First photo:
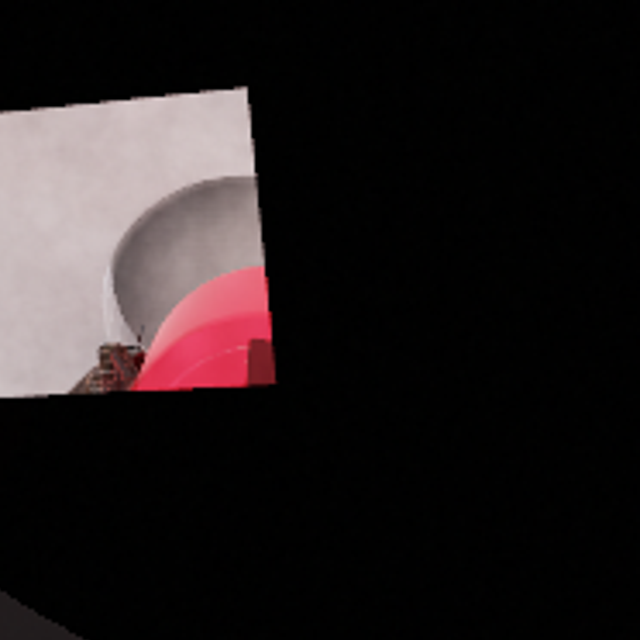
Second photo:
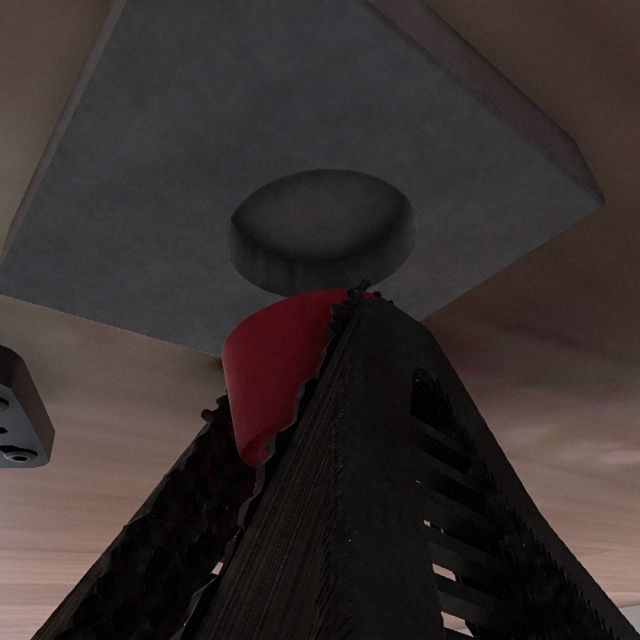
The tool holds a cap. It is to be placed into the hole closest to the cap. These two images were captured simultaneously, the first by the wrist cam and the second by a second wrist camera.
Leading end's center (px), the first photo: (278, 395)
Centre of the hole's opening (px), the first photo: (242, 309)
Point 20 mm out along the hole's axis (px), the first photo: (243, 385)
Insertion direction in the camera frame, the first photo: [0.11, -0.33, 0.94]
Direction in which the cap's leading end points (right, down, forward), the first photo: [0.20, -0.18, 0.96]
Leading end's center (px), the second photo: (310, 339)
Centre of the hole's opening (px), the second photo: (322, 243)
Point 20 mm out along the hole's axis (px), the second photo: (331, 329)
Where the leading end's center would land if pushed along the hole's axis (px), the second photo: (303, 251)
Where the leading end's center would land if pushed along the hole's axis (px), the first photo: (273, 316)

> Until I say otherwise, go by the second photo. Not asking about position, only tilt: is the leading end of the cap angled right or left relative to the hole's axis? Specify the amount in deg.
9 deg left

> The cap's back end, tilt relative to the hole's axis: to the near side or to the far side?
Far side

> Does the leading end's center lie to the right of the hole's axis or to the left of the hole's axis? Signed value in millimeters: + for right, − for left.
-3.9

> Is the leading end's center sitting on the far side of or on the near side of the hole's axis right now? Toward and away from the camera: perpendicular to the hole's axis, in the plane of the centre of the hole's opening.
Far side

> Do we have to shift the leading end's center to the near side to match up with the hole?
Yes
